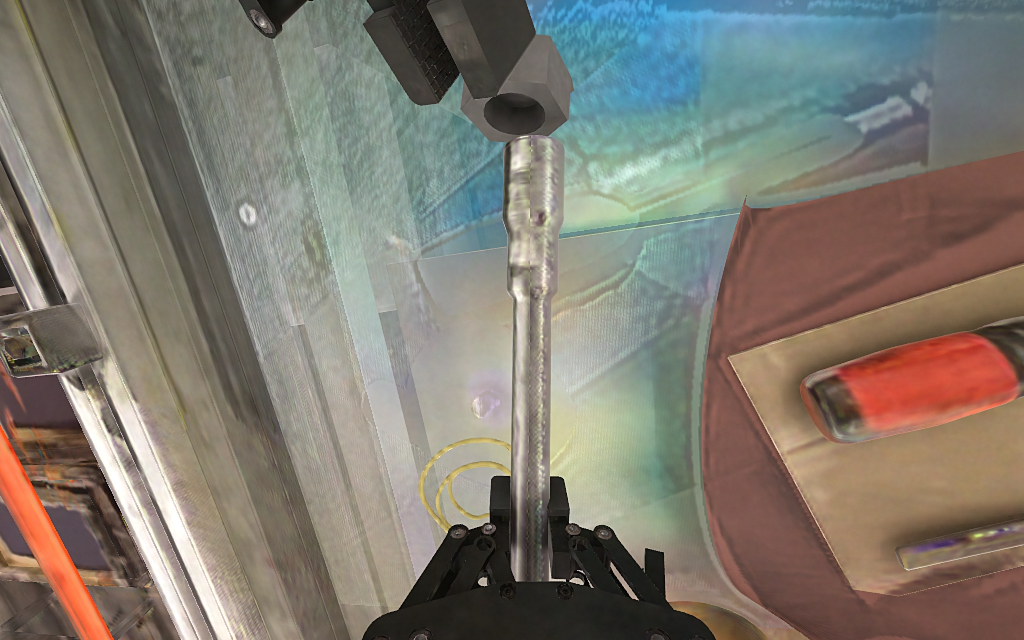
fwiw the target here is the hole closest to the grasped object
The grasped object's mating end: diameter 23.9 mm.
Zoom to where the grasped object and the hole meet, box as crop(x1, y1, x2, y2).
crop(340, 40, 740, 440)
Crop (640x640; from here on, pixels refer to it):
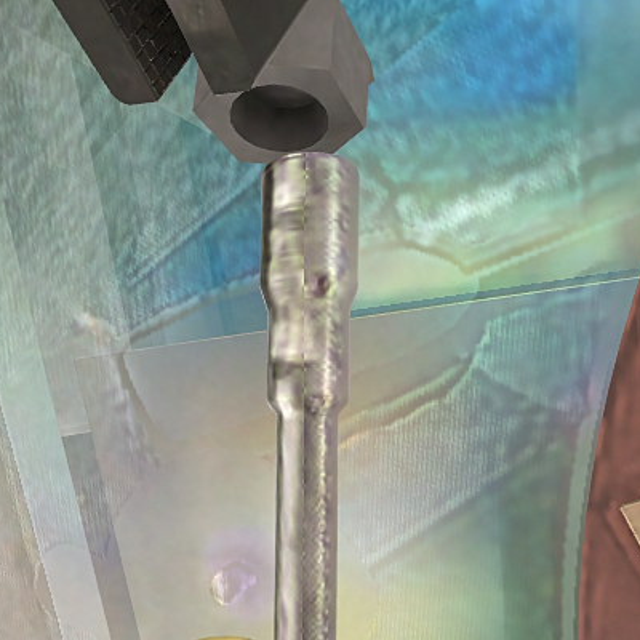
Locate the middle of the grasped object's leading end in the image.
(310, 174)
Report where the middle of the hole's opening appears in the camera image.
(279, 120)
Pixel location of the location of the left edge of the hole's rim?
(229, 115)
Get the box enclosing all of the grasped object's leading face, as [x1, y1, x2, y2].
[261, 149, 359, 195]
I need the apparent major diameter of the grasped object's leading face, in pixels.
98
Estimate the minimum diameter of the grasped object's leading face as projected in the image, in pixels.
45
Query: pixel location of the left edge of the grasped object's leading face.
(261, 173)
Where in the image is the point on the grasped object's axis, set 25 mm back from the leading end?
(308, 274)
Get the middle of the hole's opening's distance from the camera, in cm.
19.0 cm
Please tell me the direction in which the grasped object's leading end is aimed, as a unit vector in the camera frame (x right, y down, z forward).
[0.01, -1.00, 0.06]
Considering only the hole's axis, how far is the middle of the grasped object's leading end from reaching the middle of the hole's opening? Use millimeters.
15.6 mm
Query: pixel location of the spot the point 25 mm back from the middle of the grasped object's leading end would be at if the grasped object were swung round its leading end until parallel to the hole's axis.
(302, 268)
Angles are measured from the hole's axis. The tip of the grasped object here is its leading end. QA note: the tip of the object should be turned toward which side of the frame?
Right
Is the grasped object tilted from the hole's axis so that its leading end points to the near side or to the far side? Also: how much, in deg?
8° to the near side
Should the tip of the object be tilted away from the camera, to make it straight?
Yes
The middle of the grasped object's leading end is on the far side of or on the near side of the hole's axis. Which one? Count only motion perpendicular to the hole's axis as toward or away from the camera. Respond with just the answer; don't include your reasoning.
Near side
